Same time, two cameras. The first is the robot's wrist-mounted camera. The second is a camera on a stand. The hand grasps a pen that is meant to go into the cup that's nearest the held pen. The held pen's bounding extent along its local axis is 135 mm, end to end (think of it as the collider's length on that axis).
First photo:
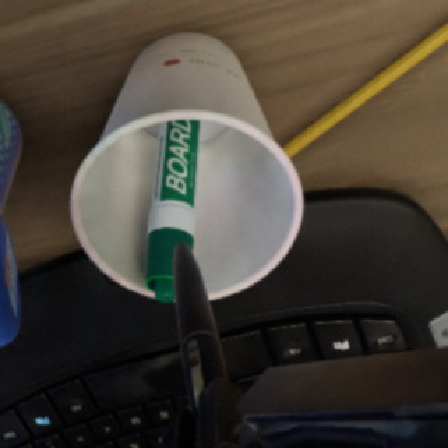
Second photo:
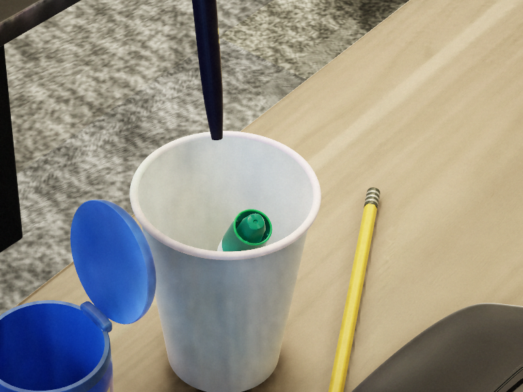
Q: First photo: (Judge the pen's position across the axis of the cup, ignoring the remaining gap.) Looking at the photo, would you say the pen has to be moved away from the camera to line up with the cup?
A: Yes
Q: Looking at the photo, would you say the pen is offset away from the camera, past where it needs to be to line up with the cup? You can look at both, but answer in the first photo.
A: No
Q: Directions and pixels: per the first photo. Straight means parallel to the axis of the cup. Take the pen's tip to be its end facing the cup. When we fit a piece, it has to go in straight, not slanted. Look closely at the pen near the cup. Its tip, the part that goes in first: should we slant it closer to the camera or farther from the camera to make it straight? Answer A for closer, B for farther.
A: A
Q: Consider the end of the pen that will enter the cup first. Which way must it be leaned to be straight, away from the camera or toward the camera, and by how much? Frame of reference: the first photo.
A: Toward the camera, 16.1°
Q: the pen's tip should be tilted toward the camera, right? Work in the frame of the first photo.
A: yes
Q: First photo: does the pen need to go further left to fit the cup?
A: no
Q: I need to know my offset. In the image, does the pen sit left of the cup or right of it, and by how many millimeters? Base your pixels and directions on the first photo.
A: Left of it, 2 mm
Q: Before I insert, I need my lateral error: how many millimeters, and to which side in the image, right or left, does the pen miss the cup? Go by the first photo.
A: 2 mm, left
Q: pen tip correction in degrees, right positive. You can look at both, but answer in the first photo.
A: 4.1
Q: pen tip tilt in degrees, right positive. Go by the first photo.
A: -4.1
